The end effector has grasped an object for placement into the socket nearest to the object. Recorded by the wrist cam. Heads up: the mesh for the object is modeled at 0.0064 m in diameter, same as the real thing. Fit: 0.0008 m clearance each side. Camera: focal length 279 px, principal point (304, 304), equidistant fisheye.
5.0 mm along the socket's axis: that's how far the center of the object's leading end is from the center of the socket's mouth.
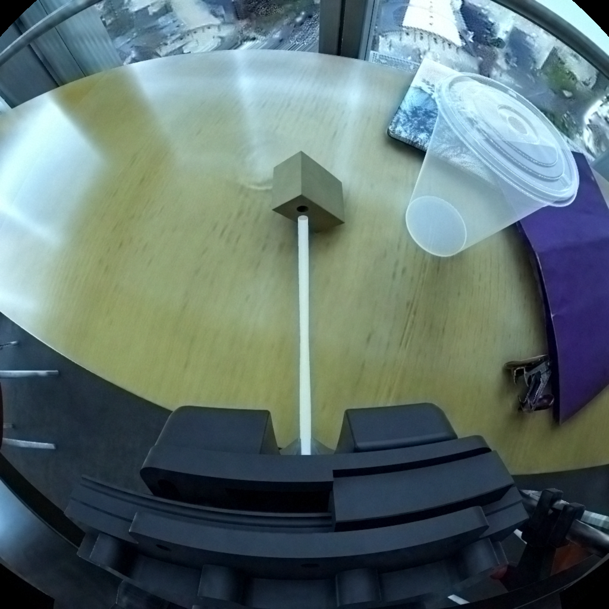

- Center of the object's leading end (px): (303, 217)
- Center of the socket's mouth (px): (302, 209)
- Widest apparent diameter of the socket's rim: 12 px
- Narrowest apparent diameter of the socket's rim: 6 px
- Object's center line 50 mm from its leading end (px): (303, 290)
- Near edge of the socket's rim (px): (302, 205)
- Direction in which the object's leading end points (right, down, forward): [-0.01, -0.98, 0.22]
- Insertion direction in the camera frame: [-0.01, -0.98, 0.22]
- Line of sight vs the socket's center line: 58 degrees
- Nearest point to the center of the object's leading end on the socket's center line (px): (302, 215)
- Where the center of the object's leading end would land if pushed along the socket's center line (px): (303, 211)

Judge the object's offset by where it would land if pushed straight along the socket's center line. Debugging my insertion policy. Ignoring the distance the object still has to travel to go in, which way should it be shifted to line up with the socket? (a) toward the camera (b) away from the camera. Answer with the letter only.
a

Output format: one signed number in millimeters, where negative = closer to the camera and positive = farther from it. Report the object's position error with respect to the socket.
3

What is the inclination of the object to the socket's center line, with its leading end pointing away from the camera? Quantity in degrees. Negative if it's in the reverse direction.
0

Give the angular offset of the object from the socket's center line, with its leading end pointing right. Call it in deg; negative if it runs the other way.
0
